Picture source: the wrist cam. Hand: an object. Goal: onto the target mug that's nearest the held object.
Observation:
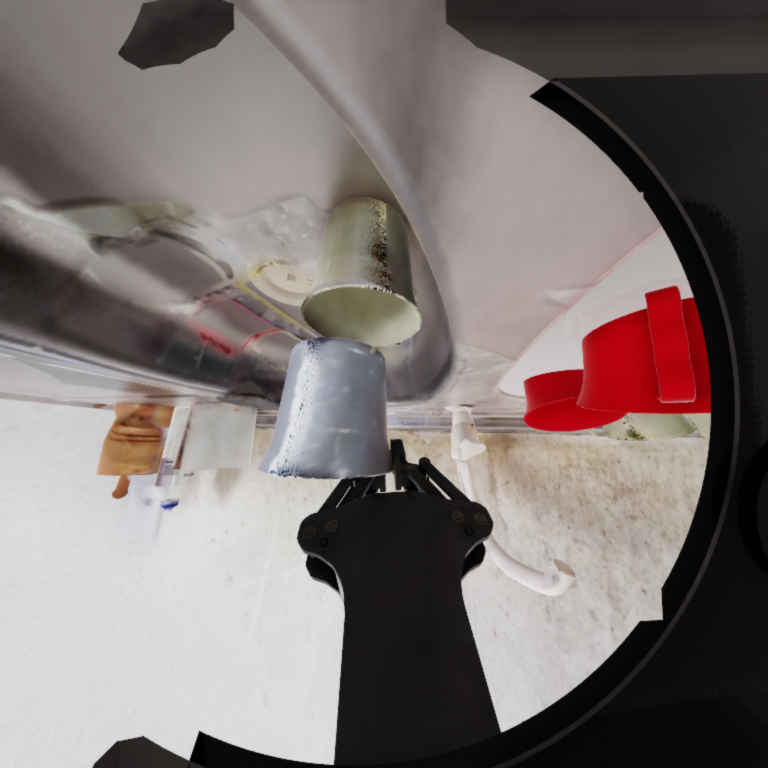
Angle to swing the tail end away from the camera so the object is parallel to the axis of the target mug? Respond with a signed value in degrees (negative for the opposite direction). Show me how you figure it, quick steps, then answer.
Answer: If it were straight, the object would be seen about 69° from end-on
It's seen about 71° from end-on
Its tail end leans 71 - 69 = 2° away from the camera, so its leading end points towards the camera
=> -2

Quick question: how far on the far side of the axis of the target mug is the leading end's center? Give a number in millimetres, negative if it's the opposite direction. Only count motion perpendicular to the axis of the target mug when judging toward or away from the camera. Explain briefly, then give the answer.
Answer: Leading end at (340, 351), target mug at (362, 323)
Gap along the axis ≈ 19.6 mm
Pushed straight on, it lands at (342, 328)
Its miss has a component of 6.9 px away from the camera
Scale that way ≈ 0.62 px/mm
Offset = 6.9 / 0.62 = 11.1 mm
=> 11.1

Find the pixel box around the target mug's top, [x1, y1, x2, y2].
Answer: [301, 285, 421, 347]

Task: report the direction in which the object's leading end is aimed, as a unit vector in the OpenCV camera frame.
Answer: [0.03, -0.98, 0.21]

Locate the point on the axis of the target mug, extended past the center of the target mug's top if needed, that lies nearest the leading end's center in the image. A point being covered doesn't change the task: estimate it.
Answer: (361, 347)

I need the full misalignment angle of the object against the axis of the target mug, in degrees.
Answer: 2
